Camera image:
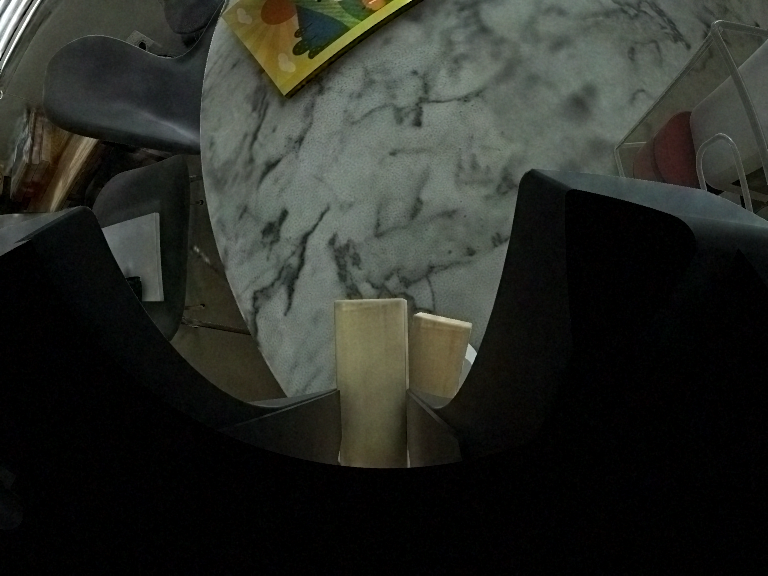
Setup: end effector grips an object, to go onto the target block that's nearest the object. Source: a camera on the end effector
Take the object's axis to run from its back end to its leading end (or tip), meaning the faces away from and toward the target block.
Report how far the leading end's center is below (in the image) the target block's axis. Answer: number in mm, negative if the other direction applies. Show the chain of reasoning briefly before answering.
Leading end at (377, 398), target block at (422, 406)
Gap along the axis ≈ 18.5 mm
Pushed straight on, it lands at (390, 385)
Its miss has a component of 17.8 px up in the image
Scale that way ≈ 2.18 px/mm
Offset = 17.8 / 2.18 = 8.2 mm
So: -8.2
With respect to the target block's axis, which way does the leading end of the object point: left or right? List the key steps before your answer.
Leading end at (377, 398)
10 mm back along its center line: (373, 405)
If it were straight, that would be at (368, 407)
The difference has a component of 4.3 px right
At about 2.67 px/mm, that's 4.3 / 2.67 = 1.6 mm
Its back end leans asin(1.6 / 10) = 9° that way, so its leading end points left
So: Left
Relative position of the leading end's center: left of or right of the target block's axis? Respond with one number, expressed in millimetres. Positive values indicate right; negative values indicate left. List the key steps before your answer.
Leading end at (377, 398), target block at (422, 406)
Gap along the axis ≈ 18.5 mm
Pushed straight on, it lands at (390, 385)
Its miss has a component of 32.5 px left
Scale that way ≈ 2.28 px/mm
Offset = 32.5 / 2.28 = 14.3 mm
So: -14.3
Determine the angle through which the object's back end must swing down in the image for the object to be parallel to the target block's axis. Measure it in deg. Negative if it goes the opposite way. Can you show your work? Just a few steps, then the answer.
Leading end at (377, 398)
10 mm back along its center line: (373, 405)
If it were straight, that would be at (368, 407)
The difference has a component of 2.2 px up in the image
At about 2.59 px/mm, that's 2.2 / 2.59 = 0.8 mm
Its back end leans asin(0.8 / 10) = 5° that way, so its leading end points down in the image
So: 5
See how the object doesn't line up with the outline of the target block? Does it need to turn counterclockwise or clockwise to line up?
clockwise
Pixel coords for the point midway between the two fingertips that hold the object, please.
(371, 398)
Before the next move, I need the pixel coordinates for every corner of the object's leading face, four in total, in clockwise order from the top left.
(343, 301), (407, 299), (410, 486), (350, 484)
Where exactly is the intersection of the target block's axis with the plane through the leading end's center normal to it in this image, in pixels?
(413, 422)
